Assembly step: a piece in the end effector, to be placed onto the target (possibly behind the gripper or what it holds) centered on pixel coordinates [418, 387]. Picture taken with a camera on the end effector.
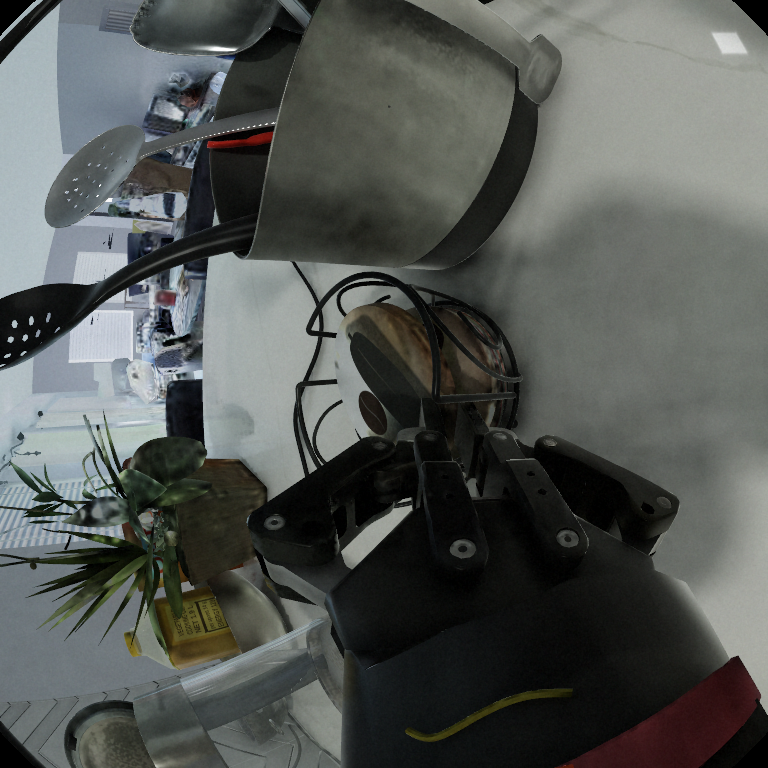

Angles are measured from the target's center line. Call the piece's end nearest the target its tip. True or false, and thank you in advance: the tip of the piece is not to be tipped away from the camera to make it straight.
False
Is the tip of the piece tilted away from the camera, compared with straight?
No
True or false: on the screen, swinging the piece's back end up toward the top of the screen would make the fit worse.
False
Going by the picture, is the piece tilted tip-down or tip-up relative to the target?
tip-up
